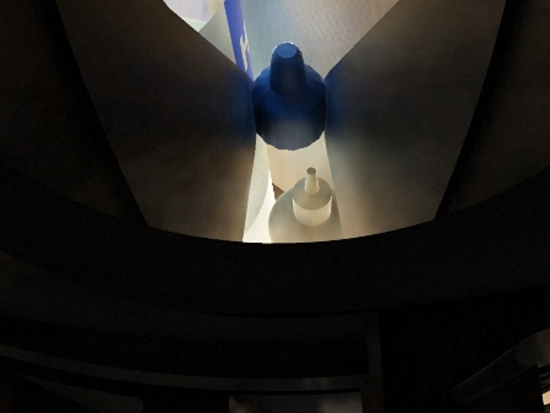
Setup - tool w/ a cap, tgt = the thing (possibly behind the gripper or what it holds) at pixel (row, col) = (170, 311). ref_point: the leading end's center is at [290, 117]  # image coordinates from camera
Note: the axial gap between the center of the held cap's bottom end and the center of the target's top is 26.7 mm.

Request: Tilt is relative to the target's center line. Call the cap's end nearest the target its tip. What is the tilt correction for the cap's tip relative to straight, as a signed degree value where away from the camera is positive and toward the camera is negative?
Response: -9.9°
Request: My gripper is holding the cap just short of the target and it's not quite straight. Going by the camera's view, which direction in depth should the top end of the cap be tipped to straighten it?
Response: Away from the camera
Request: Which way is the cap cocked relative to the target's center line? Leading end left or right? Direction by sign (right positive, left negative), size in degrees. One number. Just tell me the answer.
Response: -1.5
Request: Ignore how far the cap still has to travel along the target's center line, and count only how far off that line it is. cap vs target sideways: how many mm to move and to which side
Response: 5 mm, right
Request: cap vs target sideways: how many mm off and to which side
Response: 5 mm, left
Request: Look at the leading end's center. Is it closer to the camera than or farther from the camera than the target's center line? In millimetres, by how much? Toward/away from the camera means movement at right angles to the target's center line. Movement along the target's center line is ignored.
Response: 0 mm
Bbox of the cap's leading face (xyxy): [253, 88, 326, 150]
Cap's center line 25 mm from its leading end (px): [287, 58]
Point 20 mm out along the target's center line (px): [310, 131]
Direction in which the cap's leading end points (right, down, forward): [0.06, 0.48, 0.88]
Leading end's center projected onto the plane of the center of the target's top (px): [295, 172]
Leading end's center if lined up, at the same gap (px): [309, 116]
